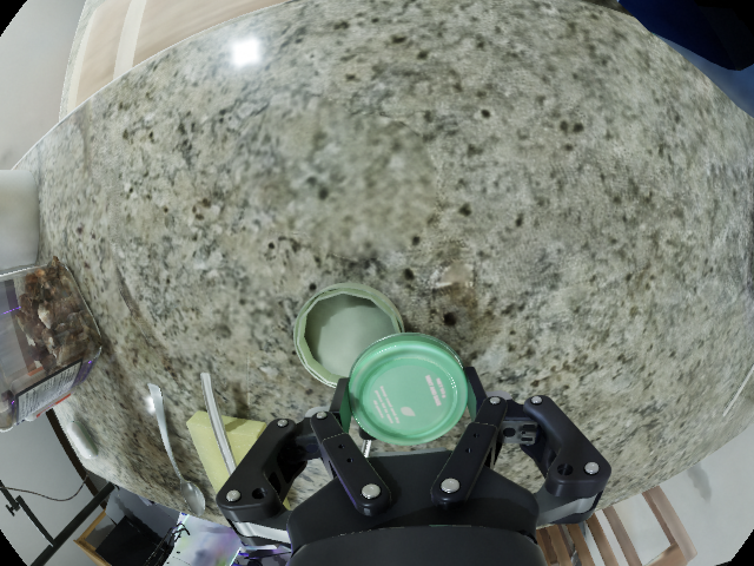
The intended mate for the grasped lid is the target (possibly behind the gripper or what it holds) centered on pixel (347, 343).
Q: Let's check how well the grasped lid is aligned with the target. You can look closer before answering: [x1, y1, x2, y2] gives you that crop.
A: [210, 256, 520, 566]
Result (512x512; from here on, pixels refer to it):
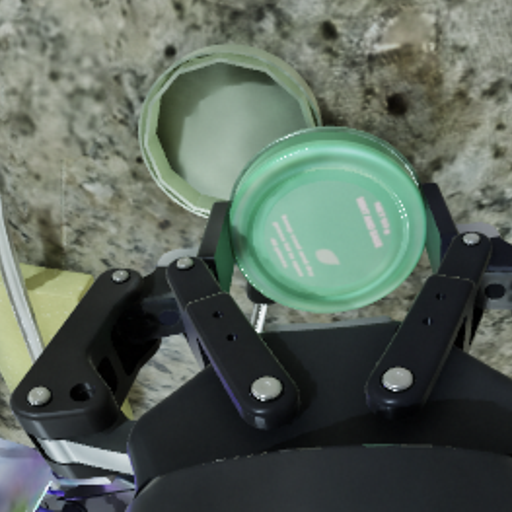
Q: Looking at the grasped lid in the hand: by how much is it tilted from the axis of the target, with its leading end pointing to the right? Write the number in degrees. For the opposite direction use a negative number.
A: 0
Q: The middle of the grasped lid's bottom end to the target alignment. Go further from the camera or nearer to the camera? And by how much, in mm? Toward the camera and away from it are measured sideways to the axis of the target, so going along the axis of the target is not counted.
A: 21.8 mm nearer
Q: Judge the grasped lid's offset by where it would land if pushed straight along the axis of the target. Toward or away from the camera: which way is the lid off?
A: Away from the camera
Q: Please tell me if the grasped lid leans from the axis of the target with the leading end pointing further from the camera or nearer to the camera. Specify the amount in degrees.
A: 2° further
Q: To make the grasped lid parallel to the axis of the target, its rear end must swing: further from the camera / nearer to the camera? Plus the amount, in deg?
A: 2° further
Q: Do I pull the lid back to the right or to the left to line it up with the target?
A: left
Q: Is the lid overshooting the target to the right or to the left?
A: right
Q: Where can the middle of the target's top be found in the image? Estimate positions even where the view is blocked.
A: (227, 144)
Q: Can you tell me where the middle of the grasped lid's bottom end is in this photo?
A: (327, 217)
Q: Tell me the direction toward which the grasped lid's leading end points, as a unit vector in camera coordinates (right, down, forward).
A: [0.07, -0.18, 0.98]
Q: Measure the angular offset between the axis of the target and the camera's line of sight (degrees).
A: 25
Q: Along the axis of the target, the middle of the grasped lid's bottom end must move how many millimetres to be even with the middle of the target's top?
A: 3.1 mm
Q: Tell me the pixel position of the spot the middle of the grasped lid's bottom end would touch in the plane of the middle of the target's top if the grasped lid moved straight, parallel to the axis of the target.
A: (327, 213)
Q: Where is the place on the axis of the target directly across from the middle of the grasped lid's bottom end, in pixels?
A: (225, 147)
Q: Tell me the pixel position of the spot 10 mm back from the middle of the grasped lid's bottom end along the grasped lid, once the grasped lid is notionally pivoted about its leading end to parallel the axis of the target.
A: (327, 232)
